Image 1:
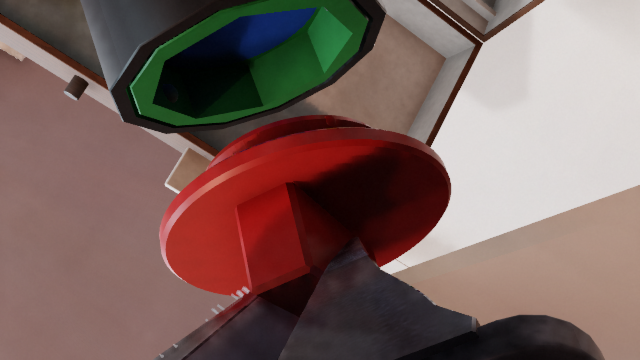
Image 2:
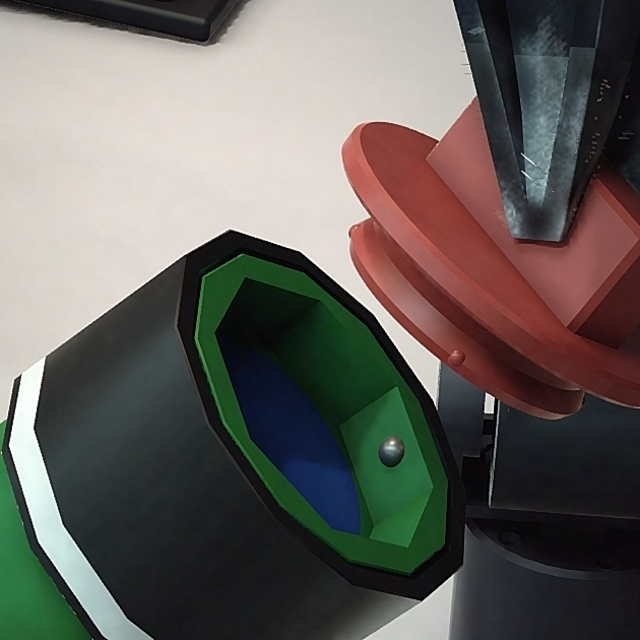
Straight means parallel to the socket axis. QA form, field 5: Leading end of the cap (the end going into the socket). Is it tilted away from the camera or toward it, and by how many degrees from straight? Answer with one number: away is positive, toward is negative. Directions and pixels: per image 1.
18°
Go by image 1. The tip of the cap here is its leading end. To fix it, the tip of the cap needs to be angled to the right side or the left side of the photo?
It needs to be angled to the left side.
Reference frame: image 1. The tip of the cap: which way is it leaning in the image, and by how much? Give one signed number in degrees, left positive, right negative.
-5°
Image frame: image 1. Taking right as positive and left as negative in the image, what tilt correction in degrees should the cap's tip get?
-5°
